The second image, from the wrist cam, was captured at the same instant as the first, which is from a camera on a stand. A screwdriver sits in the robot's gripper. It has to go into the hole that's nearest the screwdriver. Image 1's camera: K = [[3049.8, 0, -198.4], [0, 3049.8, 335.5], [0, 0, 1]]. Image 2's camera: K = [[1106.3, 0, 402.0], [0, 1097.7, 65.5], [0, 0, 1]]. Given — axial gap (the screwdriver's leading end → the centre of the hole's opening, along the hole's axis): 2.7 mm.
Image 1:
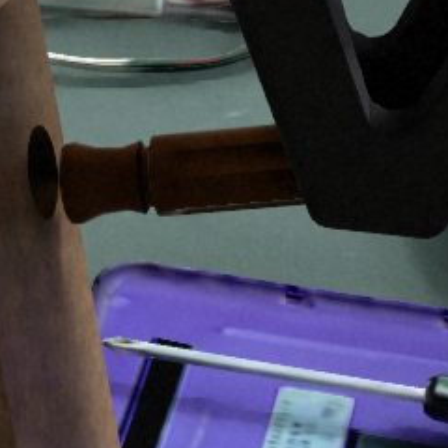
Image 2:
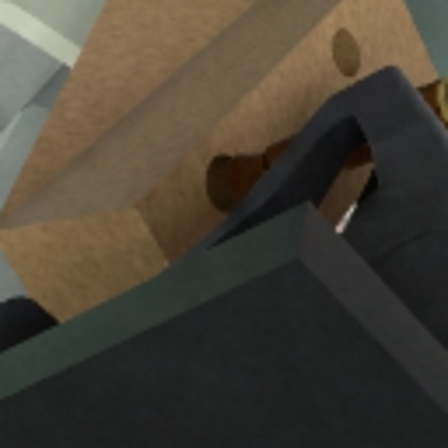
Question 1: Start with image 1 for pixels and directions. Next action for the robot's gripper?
Swing the screwdriver's rear end 7.3° toward the camera, pivoting on its leading end. Shift the screwdriver 2 mm up in the image. Then guide it straight in.
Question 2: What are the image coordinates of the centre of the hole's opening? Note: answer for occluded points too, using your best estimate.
(43, 172)
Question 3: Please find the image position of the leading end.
(66, 183)
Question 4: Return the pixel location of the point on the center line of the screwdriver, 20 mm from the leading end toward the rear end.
(238, 168)
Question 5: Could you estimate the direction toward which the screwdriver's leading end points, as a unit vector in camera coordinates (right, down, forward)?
[-0.96, 0.07, 0.27]
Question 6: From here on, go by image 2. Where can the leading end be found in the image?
(242, 179)
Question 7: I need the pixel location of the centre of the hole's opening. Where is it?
(225, 183)
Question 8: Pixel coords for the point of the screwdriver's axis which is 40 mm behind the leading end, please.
(418, 117)
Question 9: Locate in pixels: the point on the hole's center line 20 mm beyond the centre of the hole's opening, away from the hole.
(312, 168)
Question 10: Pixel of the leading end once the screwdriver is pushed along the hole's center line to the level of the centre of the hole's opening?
(231, 182)
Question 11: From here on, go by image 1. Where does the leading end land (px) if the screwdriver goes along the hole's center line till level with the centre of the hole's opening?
(44, 186)
